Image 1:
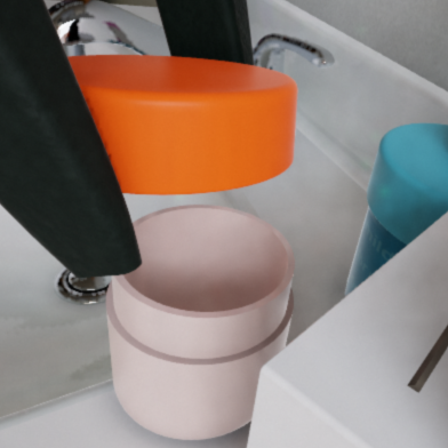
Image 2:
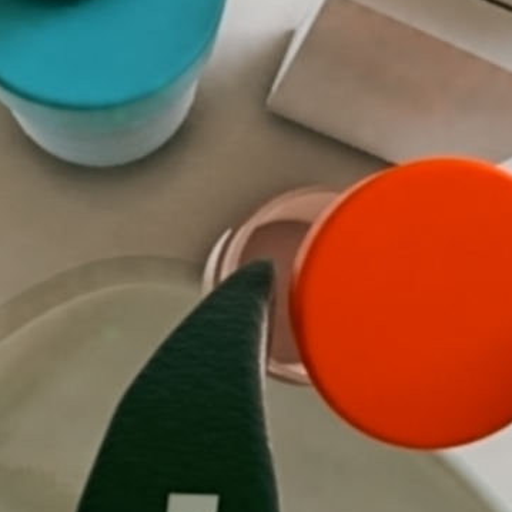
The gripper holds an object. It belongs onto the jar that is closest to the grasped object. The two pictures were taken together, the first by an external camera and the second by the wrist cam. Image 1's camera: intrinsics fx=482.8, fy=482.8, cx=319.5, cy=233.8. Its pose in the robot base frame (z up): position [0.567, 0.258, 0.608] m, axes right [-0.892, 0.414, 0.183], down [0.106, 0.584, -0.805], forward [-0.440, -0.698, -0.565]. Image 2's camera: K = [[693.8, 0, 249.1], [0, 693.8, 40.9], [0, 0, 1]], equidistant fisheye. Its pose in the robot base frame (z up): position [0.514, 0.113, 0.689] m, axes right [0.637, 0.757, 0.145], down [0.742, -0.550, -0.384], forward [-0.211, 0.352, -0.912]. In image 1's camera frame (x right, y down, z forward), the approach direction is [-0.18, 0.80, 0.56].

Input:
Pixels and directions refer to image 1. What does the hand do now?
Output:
Tilt the object's rear end 4° right and 11° toward the camera, pivoting on its leading end. Shift the object 9 mm right and 7 mm away from the camera. Then push it straight on.
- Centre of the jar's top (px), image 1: (207, 253)
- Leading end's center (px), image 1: (171, 151)
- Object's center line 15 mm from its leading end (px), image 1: (168, 82)
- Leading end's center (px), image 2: (423, 298)
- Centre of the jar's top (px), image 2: (328, 284)
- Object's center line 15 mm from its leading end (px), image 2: (444, 306)
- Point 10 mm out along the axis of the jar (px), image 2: (339, 281)
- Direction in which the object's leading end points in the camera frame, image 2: [-0.01, 0.26, 0.97]
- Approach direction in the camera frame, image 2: [-0.15, 0.38, 0.91]
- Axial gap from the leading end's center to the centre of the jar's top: 35 mm
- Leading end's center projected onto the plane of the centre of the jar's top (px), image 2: (370, 303)
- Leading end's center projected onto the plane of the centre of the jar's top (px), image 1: (170, 269)
